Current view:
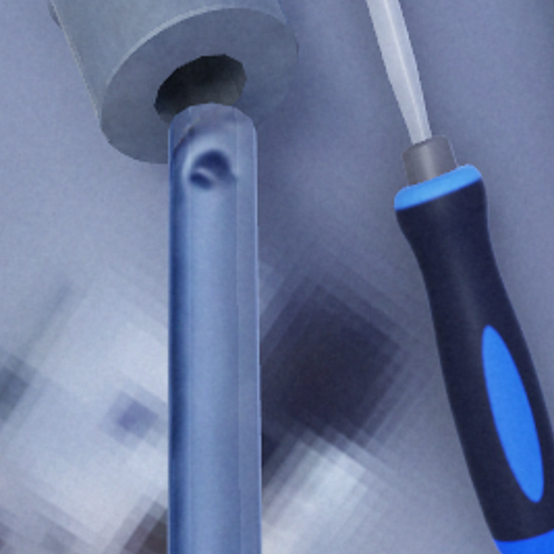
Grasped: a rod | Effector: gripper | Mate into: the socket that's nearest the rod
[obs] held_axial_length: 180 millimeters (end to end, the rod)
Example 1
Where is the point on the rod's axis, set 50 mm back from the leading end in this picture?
(214, 424)
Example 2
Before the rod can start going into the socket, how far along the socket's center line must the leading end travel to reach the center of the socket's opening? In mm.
7 mm
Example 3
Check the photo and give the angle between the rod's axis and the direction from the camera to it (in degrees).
54 degrees
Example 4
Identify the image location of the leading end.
(212, 132)
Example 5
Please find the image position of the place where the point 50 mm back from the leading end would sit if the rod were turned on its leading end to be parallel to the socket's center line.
(325, 405)
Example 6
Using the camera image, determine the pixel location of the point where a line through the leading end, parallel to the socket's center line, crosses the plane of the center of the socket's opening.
(197, 96)
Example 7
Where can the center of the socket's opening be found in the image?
(200, 91)
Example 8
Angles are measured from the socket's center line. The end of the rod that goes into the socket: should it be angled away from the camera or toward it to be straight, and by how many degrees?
Toward the camera, 5°
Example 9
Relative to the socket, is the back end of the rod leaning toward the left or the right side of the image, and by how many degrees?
Toward the left side, 19 degrees
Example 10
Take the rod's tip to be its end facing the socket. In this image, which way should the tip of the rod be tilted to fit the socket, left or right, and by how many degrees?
Left, 19 degrees
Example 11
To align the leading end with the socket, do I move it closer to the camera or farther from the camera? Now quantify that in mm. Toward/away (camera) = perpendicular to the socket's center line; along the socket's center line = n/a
closer, 1 mm
